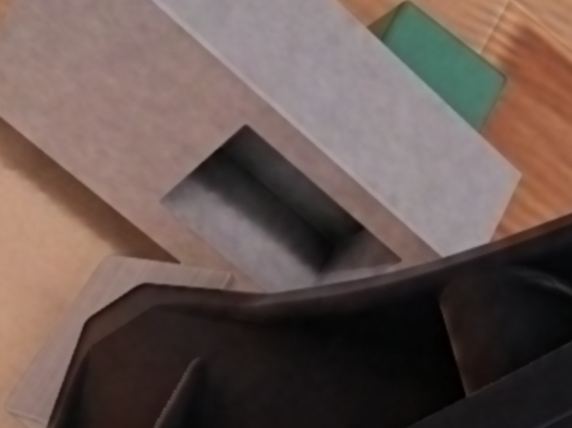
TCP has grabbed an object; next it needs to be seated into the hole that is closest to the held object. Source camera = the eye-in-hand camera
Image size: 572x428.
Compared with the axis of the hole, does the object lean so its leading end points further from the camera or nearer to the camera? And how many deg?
nearer, 9 deg

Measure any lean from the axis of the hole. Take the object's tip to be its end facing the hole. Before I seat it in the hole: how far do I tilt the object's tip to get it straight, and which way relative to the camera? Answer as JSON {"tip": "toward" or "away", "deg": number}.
{"tip": "away", "deg": 9}

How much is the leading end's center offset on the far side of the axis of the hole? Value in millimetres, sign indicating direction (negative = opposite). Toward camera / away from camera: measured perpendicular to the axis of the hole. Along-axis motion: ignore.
-2.0

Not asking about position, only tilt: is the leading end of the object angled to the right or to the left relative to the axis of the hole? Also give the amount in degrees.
0 deg

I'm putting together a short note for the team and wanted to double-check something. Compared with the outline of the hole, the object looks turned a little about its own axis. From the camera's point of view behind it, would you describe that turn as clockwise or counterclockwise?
Clockwise

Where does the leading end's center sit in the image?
[220, 319]

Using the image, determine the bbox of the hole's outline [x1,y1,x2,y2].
[157, 123, 403, 314]

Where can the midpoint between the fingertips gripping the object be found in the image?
[186, 363]

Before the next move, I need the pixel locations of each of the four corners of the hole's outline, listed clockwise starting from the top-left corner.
[157, 201], [245, 123], [403, 260], [296, 314]

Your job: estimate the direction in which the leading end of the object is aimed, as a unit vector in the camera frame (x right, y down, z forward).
[0.50, -0.82, 0.29]

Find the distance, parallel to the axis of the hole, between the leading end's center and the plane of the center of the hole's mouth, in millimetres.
20.8 mm

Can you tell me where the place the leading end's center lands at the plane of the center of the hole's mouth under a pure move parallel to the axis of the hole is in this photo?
[279, 224]
